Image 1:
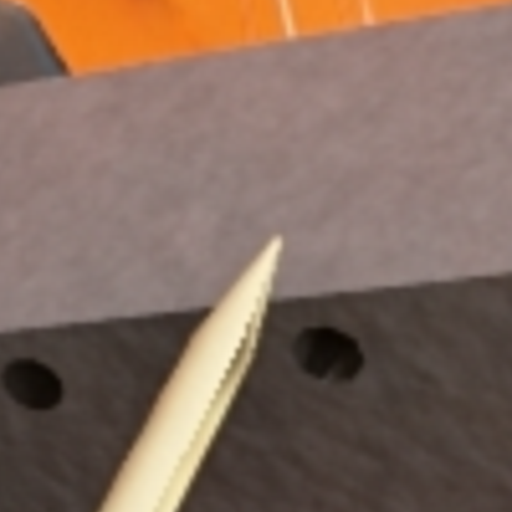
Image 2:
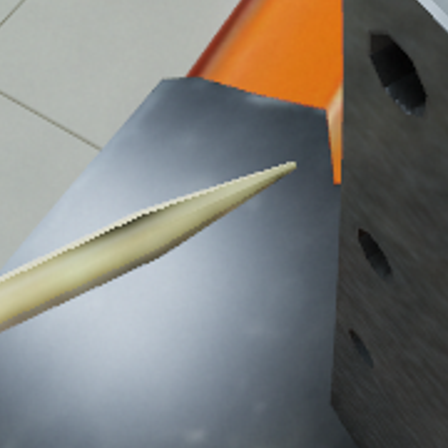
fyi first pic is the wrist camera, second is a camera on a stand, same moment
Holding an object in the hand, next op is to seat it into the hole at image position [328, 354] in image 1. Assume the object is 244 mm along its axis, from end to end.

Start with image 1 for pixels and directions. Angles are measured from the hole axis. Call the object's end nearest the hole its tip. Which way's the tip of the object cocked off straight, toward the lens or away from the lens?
Away
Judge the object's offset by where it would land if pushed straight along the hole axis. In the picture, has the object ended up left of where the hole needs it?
Yes
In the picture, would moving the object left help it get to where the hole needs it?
No
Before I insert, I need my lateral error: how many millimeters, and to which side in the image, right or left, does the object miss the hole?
7.7 mm, left
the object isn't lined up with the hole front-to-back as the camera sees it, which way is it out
forward, toward the camera
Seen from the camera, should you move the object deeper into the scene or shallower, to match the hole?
Deeper
